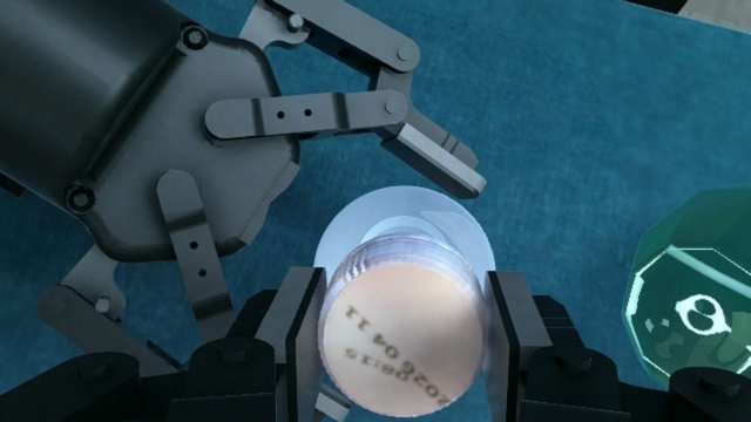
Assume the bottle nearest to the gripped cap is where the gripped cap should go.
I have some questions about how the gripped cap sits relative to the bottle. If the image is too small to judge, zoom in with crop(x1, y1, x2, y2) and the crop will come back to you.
crop(210, 42, 590, 422)
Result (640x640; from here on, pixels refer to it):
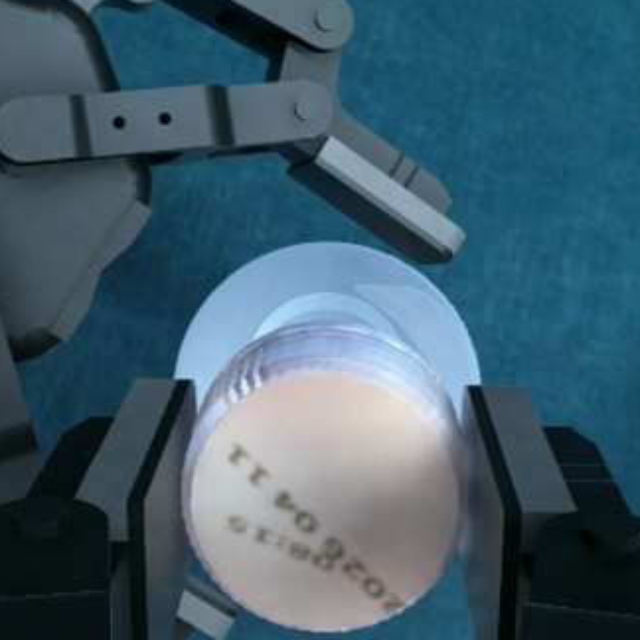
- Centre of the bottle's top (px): [326, 370]
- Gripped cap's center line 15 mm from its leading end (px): [325, 491]
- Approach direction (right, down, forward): [0.03, 0.22, 0.98]
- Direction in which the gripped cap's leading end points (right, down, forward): [0.05, -0.16, 0.99]

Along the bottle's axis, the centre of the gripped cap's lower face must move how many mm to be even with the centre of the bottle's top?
Hard to tell from nearly end-on: probably 26 to 47 mm. A side view would settle it.
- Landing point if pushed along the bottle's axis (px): [323, 473]

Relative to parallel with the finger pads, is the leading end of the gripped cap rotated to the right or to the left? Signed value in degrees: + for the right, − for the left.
-0.3

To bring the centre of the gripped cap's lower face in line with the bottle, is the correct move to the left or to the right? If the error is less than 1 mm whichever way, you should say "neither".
neither

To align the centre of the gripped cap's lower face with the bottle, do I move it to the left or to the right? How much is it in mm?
Right, 0.5 mm

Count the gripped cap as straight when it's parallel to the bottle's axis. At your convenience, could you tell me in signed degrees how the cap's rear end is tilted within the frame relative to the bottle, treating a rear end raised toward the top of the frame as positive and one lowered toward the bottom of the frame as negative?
-22.0°

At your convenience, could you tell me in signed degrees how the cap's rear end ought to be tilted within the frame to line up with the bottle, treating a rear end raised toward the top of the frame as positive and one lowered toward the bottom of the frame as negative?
+22.0°

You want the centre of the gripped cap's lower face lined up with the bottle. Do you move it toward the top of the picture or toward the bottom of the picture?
Up

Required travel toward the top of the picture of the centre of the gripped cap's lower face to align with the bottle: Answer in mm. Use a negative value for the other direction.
15.8

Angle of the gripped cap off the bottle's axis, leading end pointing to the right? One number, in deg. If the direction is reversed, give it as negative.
1.4
